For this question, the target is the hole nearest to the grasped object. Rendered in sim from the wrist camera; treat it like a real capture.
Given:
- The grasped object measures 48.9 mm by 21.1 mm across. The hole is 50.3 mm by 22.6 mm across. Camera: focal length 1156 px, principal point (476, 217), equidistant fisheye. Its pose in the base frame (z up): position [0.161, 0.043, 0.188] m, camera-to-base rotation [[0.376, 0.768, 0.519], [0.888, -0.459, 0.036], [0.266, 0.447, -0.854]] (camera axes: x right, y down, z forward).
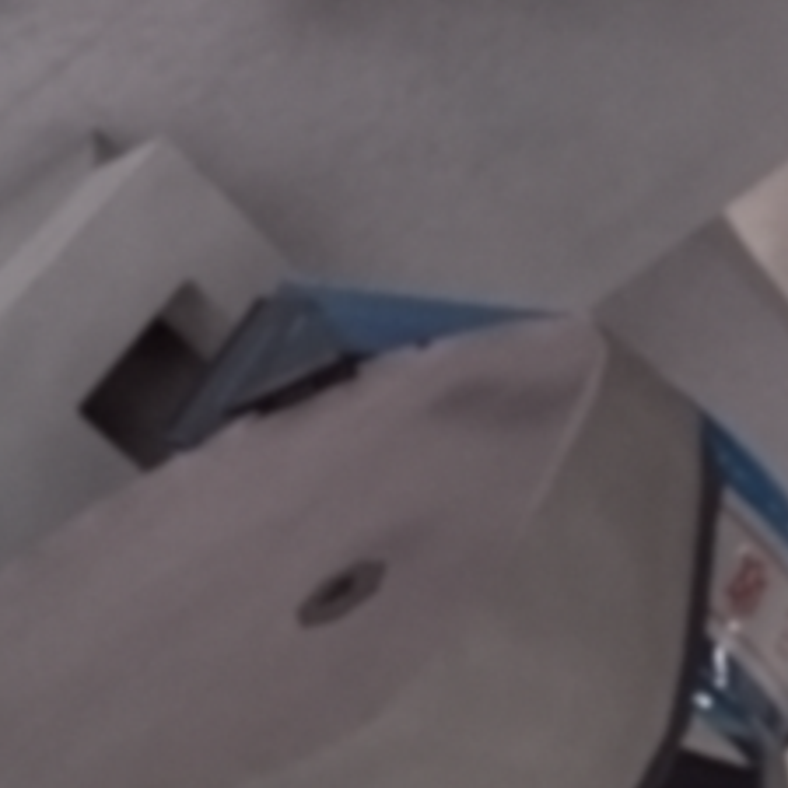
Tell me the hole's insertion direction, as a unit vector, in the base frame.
[0.29, -0.50, -0.81]
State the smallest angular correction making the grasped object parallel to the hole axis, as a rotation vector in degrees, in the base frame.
[1, -3, 2]
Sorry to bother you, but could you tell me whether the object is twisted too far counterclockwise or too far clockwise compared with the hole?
Counterclockwise
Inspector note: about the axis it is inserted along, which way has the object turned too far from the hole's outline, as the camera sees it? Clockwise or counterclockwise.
counterclockwise
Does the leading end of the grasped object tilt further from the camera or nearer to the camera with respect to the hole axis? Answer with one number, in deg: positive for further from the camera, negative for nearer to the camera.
-4
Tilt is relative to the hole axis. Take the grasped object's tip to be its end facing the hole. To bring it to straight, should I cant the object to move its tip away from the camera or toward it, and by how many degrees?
Tip away from the camera, 4°
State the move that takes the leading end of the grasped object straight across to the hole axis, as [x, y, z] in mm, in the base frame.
[0.6, -0.2, 0.3]
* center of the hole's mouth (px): (270, 470)
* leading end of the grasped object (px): (355, 486)
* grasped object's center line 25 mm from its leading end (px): (493, 524)
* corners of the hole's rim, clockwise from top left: (188, 275), (441, 517), (349, 644), (73, 409)
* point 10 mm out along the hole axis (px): (302, 478)
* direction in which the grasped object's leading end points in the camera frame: [-0.60, 0.04, 0.80]
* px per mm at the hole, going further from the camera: 7.0
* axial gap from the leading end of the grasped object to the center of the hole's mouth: 25 mm
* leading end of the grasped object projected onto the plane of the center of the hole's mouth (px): (268, 464)
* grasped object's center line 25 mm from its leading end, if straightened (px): (480, 514)
